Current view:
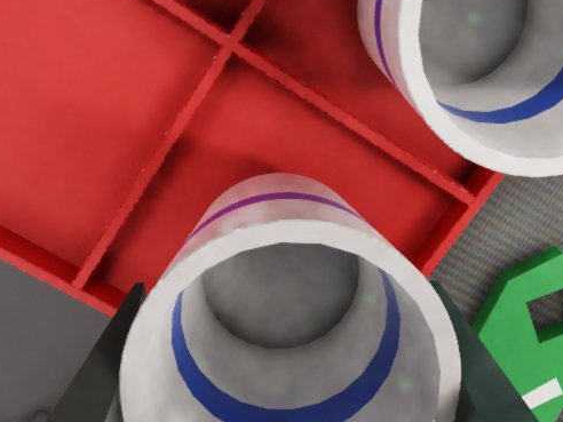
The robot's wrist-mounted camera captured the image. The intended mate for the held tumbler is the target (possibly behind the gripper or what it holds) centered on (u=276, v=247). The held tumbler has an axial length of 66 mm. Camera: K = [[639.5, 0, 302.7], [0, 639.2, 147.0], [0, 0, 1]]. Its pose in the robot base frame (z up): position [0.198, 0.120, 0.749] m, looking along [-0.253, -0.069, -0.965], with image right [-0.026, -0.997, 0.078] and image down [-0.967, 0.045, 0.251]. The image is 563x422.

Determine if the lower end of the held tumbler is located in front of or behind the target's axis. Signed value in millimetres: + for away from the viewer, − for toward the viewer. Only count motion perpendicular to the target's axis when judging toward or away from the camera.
-1
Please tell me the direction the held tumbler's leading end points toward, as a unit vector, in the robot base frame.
[-0.13, -0.01, -0.99]
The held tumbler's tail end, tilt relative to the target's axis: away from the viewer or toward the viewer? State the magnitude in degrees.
Toward, 7.4°
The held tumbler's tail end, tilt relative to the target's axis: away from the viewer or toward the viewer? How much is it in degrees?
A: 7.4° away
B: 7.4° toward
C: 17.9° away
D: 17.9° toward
B
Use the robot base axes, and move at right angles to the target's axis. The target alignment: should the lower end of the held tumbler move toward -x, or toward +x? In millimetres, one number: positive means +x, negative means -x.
-1
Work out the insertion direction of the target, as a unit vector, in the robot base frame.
[0.00, 0.00, -1.00]
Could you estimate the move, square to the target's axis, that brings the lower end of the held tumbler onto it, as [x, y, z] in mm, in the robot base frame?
[-1.1, 0.3, 0.0]
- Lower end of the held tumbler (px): [279, 258]
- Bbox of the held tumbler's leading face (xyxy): [191, 172, 365, 341]
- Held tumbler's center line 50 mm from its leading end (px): [288, 342]
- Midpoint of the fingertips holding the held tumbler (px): [287, 301]
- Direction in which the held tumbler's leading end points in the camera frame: [-0.07, -0.12, 0.99]
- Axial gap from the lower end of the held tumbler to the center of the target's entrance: 9 mm
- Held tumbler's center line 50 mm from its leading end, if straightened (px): [291, 375]
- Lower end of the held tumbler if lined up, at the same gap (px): [278, 262]
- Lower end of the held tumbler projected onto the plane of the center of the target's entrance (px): [277, 243]
